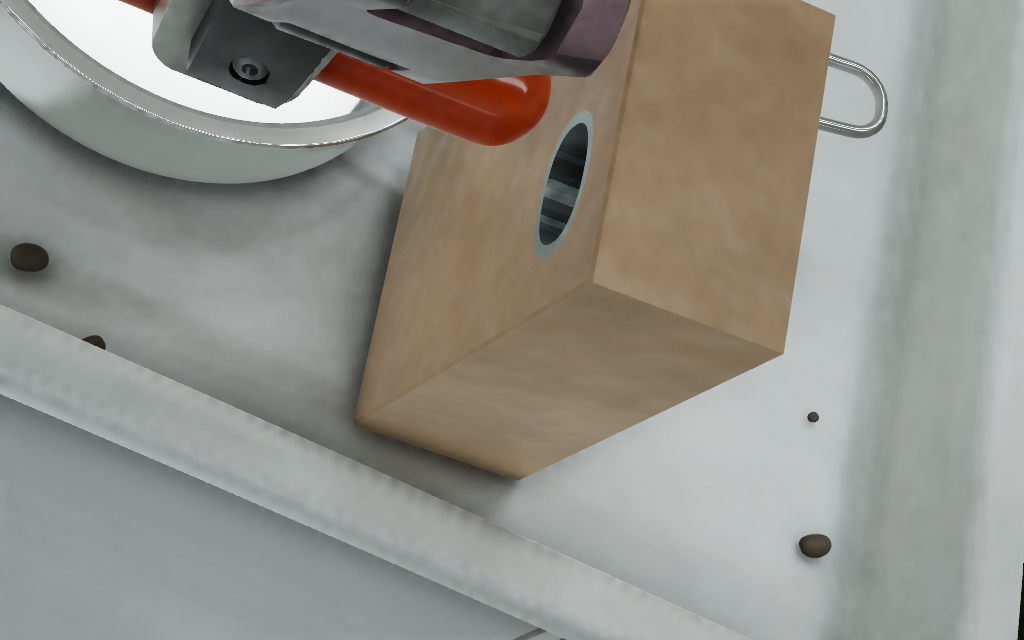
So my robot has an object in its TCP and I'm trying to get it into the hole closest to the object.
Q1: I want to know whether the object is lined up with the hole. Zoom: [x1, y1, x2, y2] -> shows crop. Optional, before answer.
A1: [390, 0, 750, 360]
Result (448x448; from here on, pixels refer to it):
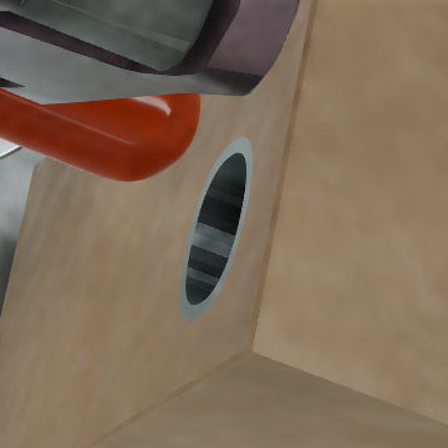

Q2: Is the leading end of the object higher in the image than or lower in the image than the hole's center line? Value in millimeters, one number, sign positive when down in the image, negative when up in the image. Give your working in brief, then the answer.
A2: Leading end at (193,129), hole at (215,228)
Gap along the axis ≈ 9.1 mm
Pushed straight in, it lands at (262,157)
Its miss has a component of 83.9 px up in the image
Scale that way ≈ 8.7 px/mm
Offset = 83.9 / 8.7 = 9.6 mm
Final answer: -9.6

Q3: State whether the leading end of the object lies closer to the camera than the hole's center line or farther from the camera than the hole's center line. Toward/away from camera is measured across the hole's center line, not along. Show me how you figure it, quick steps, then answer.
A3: Leading end at (193,129), hole at (215,228)
Gap along the axis ≈ 9.1 mm
Pushed straight in, it lands at (262,157)
Its miss has a component of 17.6 px closer to the camera
Scale that way ≈ 3.05 px/mm
Offset = 17.6 / 3.05 = 5.8 mm
Final answer: closer

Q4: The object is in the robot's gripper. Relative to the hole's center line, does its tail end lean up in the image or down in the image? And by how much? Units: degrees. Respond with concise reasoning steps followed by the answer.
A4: Leading end at (193,129)
10 mm back along its center line: (114,98)
If it were straight, that would be at (115,98)
The difference has a component of 0.7 px down in the image
At about 8.95 px/mm, that's 0.7 / 8.95 = 0.1 mm
Its tail end leans asin(0.1 / 10) = 1° that way, so its leading end points up in the image
Final answer: 1° down

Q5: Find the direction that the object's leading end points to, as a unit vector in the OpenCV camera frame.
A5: [0.89, 0.31, 0.34]

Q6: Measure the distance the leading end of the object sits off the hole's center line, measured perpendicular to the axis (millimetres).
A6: 11.2
